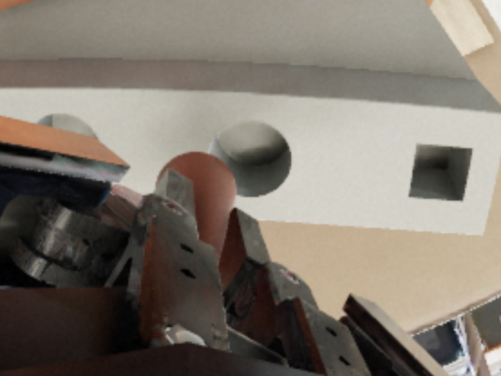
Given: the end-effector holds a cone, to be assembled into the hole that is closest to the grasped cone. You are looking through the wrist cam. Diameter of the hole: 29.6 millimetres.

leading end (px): [195, 191]
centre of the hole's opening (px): [249, 159]
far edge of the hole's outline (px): [239, 195]
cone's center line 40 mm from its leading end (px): [198, 234]
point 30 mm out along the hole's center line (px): [242, 198]
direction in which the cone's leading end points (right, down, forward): [0.00, -0.32, 0.95]
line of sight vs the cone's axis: 15°
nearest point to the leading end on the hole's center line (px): [241, 203]
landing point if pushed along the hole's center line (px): [209, 149]
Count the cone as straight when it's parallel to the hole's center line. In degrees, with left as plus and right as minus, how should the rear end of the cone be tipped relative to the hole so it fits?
+7°
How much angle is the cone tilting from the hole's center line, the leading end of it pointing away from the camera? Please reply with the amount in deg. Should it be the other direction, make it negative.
13
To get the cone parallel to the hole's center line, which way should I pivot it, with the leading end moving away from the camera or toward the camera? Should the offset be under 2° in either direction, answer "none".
toward
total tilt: 15°
